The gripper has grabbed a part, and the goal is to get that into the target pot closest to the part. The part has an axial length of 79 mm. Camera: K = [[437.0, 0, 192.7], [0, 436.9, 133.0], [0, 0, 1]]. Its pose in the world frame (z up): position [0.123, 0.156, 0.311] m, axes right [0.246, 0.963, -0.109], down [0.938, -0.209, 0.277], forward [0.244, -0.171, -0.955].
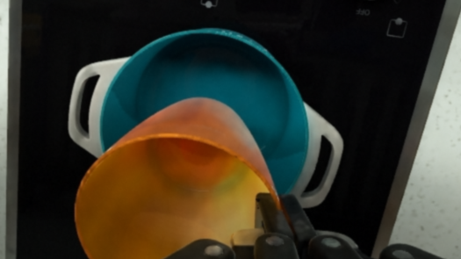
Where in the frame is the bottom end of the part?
(201, 140)
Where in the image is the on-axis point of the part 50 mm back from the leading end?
(187, 190)
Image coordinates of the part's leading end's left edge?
(156, 127)
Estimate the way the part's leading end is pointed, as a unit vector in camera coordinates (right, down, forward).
[0.14, -0.41, 0.90]
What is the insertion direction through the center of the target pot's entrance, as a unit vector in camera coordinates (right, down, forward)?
[0.11, -0.28, 0.95]
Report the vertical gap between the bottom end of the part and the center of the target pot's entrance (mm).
4.4 mm
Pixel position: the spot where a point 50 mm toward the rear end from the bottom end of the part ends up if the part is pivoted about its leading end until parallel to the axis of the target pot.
(190, 175)
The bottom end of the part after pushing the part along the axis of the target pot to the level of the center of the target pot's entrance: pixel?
(202, 138)
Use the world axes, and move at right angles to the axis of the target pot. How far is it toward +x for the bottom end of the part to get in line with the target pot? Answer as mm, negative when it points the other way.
-0.5
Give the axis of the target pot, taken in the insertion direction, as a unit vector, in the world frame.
[0.00, 0.00, -1.00]
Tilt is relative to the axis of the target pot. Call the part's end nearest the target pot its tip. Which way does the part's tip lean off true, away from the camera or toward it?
Toward
